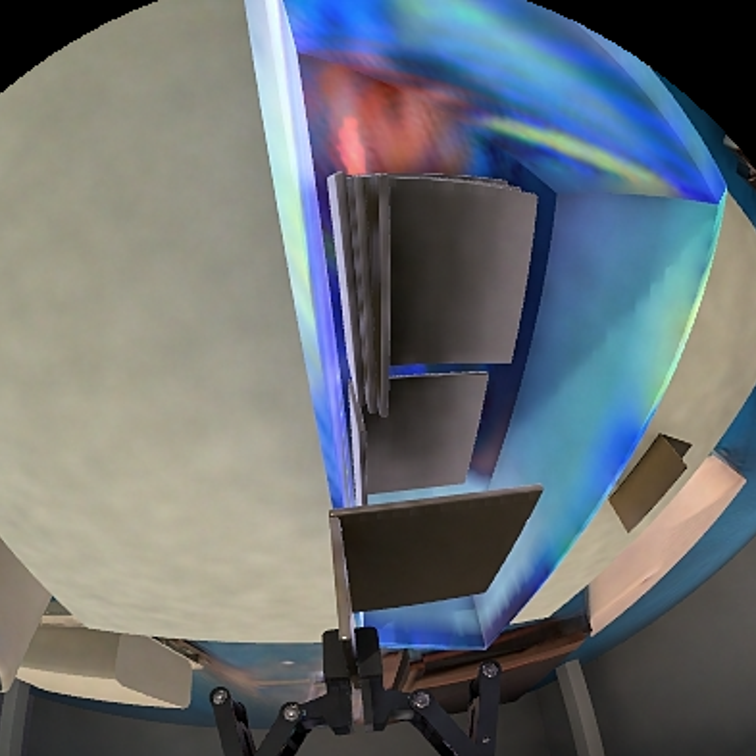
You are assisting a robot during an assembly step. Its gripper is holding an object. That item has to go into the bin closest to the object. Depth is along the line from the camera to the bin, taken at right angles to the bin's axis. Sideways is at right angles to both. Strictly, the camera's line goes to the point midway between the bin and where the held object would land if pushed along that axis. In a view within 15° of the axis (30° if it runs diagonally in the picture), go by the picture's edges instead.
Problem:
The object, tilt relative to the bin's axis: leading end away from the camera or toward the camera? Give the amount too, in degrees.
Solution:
1° toward
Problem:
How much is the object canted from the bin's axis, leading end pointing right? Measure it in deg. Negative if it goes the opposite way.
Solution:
1
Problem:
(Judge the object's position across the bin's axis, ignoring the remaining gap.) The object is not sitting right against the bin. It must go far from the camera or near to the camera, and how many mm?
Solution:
Near to the camera, by 8 mm.
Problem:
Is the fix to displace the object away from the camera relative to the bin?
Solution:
No
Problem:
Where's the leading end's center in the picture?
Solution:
[428, 559]
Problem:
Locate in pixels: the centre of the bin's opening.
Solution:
[498, 516]
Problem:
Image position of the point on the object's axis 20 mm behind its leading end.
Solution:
[439, 606]
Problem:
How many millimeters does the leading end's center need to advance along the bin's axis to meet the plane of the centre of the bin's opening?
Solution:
3 mm
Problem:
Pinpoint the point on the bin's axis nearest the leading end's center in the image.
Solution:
[501, 522]
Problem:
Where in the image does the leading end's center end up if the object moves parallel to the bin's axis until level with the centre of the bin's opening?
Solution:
[426, 553]
